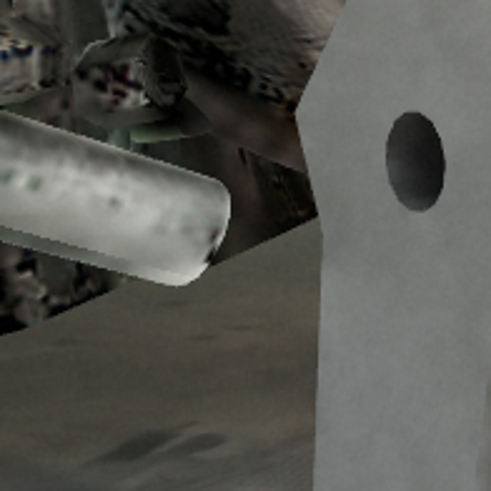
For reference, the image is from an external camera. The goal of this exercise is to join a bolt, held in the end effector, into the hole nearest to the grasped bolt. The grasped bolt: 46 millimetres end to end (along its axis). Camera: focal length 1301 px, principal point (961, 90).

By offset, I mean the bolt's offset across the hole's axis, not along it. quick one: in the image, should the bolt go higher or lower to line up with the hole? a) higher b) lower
a

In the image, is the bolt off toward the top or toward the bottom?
Bottom

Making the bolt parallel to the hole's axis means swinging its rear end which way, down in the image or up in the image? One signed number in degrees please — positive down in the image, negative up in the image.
+25.2
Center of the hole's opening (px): (414, 161)
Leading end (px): (201, 234)
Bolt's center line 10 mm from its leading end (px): (63, 193)
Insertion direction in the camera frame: [0.54, -0.06, 0.84]
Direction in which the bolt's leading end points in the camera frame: [0.52, 0.37, 0.77]
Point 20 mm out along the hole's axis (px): (176, 190)
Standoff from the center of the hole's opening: 18.5 mm
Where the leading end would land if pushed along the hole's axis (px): (418, 201)
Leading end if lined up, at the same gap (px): (196, 188)
